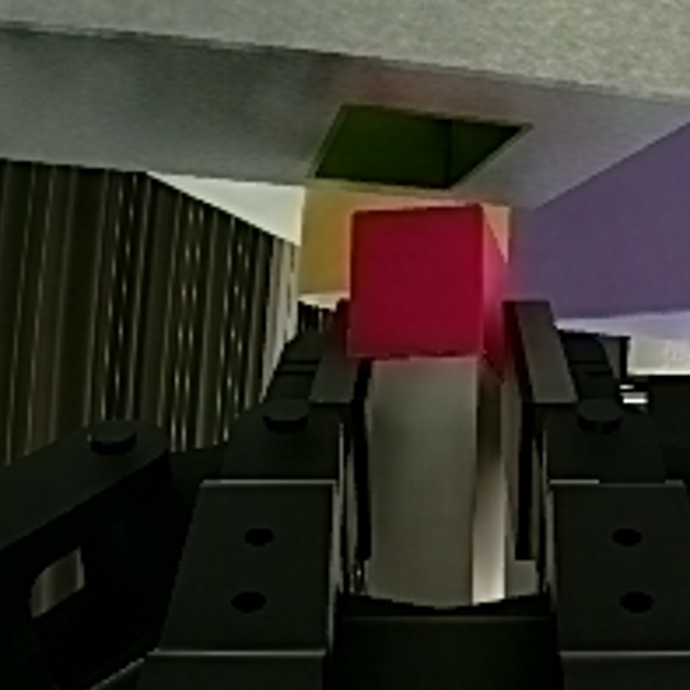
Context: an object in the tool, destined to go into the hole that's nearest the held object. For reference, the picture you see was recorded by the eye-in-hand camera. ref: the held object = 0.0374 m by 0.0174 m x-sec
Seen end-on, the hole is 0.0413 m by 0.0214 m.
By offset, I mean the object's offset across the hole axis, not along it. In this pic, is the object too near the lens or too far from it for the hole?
Too far

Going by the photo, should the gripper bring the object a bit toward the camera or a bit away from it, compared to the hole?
A bit toward the camera, 11 mm.

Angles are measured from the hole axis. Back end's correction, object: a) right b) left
b

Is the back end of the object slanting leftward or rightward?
It slants rightward.

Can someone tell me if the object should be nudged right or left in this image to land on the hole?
It should be nudged left.

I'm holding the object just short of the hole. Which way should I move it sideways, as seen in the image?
Left.

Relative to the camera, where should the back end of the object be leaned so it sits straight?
Away from the camera
